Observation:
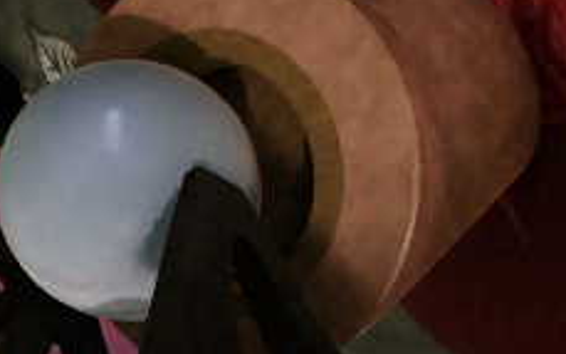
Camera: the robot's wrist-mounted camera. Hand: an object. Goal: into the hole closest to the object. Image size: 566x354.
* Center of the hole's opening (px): (200, 179)
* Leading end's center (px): (160, 187)
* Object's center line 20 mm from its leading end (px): (107, 194)
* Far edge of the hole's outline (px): (110, 188)
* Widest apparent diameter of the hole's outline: 238 px
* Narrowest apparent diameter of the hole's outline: 203 px
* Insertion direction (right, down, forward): [0.58, -0.13, 0.81]
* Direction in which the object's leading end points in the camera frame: [0.58, -0.16, 0.80]
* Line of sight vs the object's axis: 37°
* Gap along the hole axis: 0.0100 m
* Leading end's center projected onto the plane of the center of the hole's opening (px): (183, 184)
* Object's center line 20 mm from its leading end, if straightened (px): (107, 192)
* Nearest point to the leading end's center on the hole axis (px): (178, 181)

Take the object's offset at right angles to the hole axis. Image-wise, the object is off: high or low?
Low

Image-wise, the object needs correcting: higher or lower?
Higher

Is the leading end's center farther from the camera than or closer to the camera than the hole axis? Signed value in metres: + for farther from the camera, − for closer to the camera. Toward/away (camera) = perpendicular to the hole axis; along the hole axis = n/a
0.0055

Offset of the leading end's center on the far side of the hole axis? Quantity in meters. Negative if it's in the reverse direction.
0.0055
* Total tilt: 1°
